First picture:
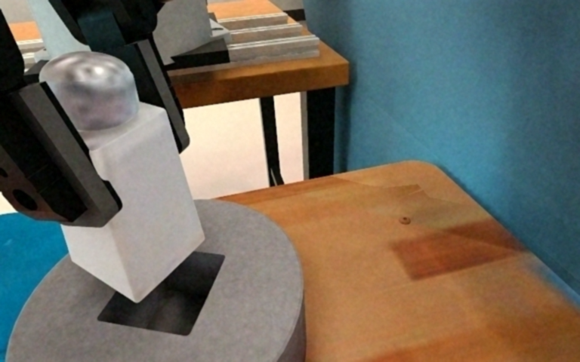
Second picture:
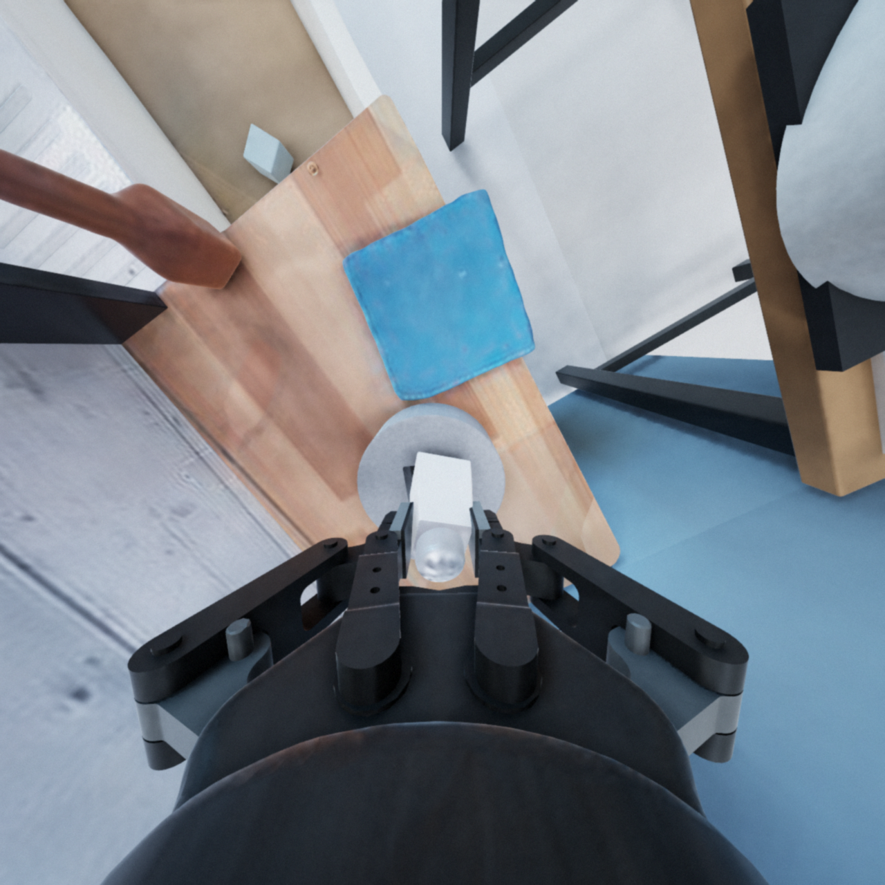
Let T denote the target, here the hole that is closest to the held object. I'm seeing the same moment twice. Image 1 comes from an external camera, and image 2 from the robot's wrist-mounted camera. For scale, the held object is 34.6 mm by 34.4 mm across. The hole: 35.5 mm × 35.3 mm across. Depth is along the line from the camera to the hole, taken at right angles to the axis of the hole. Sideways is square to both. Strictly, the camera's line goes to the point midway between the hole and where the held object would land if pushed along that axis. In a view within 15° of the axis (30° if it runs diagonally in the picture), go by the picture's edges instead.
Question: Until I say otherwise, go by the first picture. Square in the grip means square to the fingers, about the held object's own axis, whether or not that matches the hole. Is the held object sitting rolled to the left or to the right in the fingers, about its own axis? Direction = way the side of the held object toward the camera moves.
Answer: Left
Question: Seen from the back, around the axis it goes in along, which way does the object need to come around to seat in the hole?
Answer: Counterclockwise
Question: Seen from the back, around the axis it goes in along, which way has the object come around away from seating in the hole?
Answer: Clockwise
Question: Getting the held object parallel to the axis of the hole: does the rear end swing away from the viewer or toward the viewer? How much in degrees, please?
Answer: 5° away
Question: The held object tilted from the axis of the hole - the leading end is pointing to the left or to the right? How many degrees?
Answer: 4° left
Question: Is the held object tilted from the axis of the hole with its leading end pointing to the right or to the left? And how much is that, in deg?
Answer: 4° left
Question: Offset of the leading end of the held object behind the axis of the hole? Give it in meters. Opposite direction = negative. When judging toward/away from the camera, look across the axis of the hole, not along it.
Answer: +0.0128
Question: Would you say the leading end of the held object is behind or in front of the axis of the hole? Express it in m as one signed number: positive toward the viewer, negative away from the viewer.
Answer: -0.0128
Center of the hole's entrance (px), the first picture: [166, 285]
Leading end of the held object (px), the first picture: [141, 249]
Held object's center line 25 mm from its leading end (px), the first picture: [126, 201]
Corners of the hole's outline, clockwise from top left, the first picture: [148, 245], [226, 255], [189, 336], [95, 320]
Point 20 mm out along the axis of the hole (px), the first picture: [150, 248]
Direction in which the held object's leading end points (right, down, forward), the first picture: [-0.05, 0.79, 0.61]
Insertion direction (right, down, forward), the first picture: [0.06, 0.81, 0.59]
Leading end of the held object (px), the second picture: [439, 478]
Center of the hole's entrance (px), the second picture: [431, 487]
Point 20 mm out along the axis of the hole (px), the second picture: [430, 502]
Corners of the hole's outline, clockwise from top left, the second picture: [402, 466], [453, 461], [458, 506], [410, 511]
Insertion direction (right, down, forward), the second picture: [0.00, -0.32, 0.95]
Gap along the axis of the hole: 0.0100 m
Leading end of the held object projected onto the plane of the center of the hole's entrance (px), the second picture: [439, 472]
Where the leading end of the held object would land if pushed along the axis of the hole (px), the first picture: [149, 267]
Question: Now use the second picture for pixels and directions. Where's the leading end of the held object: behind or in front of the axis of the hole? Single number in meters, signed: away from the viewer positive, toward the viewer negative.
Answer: -0.0120
